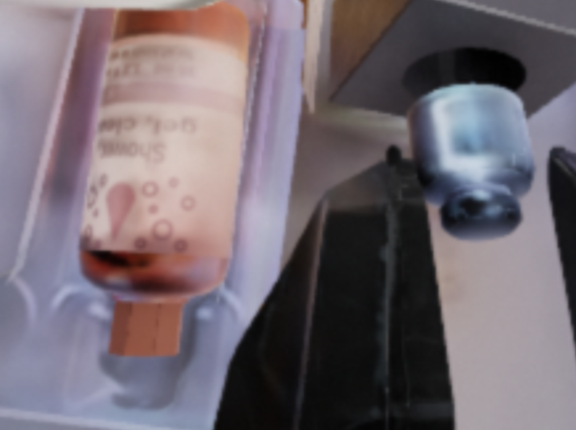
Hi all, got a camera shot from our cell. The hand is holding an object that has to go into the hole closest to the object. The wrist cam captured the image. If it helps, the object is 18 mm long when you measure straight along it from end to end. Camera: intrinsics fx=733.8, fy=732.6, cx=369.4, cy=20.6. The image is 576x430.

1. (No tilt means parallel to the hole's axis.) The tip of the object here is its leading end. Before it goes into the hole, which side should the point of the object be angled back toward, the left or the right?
It should be angled back toward the right.

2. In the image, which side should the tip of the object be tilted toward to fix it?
Right

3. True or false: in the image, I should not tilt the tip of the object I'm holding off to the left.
True

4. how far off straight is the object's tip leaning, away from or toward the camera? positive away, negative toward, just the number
+3°
